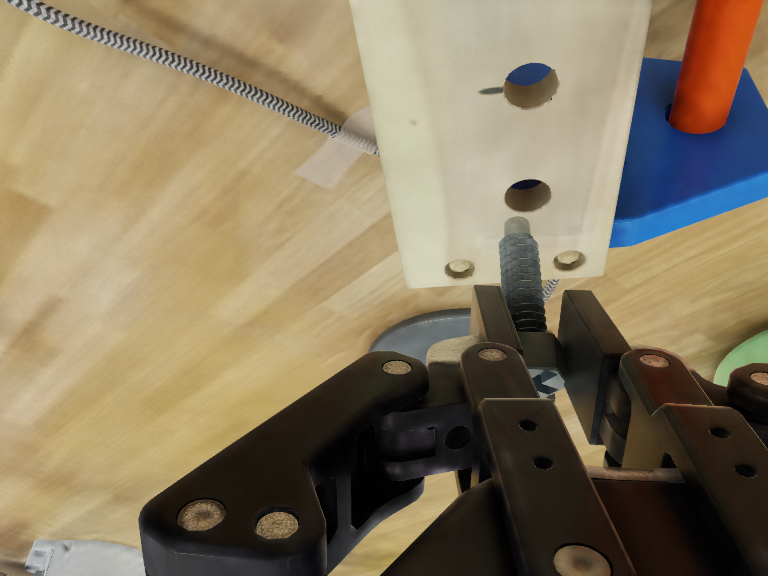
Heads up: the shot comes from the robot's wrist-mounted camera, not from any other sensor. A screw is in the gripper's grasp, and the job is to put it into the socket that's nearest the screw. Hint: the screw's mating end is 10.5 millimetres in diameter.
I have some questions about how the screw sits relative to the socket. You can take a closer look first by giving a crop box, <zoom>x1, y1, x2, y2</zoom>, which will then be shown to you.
<zoom>390, 80, 620, 310</zoom>
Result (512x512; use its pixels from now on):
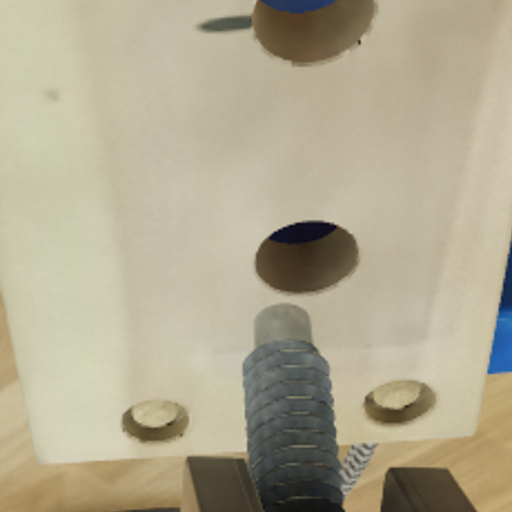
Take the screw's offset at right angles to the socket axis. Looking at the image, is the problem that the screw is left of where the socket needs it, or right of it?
It's left of it.
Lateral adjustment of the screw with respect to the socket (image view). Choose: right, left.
Right
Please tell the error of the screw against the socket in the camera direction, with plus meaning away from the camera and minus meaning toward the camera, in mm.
-3.9 mm
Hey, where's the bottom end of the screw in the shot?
[281, 319]
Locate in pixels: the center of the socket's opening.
[306, 259]
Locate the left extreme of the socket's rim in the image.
[255, 267]
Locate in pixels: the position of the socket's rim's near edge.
[302, 222]
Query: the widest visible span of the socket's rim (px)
105 px
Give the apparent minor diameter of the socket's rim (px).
71 px
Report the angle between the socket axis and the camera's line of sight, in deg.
45.8°
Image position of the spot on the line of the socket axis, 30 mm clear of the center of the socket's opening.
[330, 429]
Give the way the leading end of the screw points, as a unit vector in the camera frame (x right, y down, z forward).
[0.04, -0.83, 0.56]
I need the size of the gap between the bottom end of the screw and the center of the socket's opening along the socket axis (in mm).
13.9 mm
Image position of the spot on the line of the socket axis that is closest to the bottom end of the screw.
[317, 334]
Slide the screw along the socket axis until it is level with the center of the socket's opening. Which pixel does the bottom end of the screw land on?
[272, 244]
